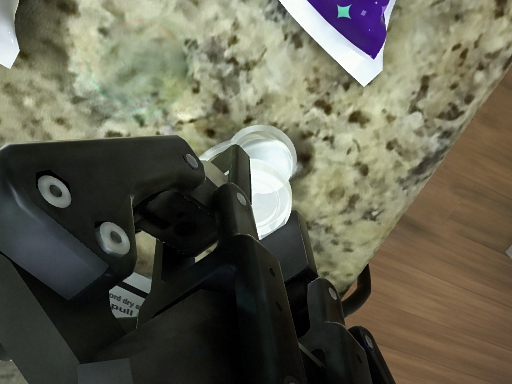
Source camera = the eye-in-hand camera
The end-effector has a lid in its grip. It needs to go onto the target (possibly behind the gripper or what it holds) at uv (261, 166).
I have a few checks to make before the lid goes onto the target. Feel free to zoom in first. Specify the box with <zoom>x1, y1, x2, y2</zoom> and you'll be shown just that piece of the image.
<zoom>170, 90, 330, 250</zoom>
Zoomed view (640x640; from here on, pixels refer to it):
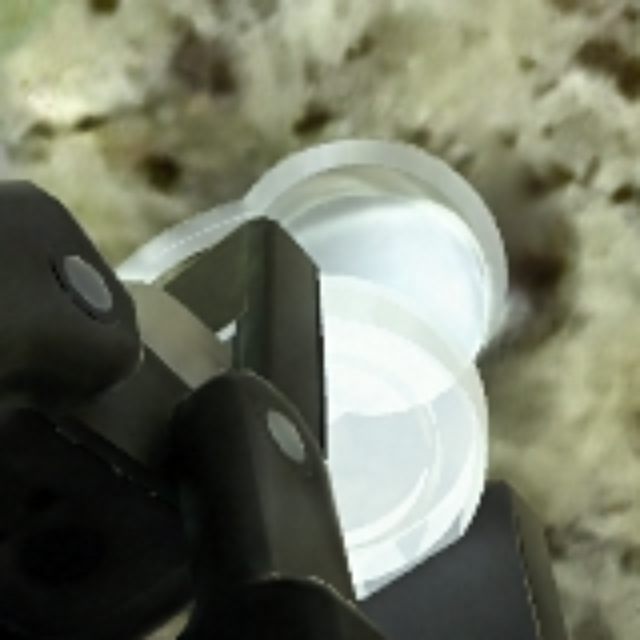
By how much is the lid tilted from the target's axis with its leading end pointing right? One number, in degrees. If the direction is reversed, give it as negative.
4
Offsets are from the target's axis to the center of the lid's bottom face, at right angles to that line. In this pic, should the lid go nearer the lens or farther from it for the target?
Nearer
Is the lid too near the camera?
No
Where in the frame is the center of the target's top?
(367, 307)
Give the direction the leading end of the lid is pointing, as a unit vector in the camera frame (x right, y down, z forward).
[0.02, -0.51, 0.86]
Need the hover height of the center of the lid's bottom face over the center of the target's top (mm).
22.3 mm
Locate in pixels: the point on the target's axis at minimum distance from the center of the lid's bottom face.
(381, 405)
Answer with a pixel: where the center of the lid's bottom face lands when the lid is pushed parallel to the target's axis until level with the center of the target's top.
(312, 324)
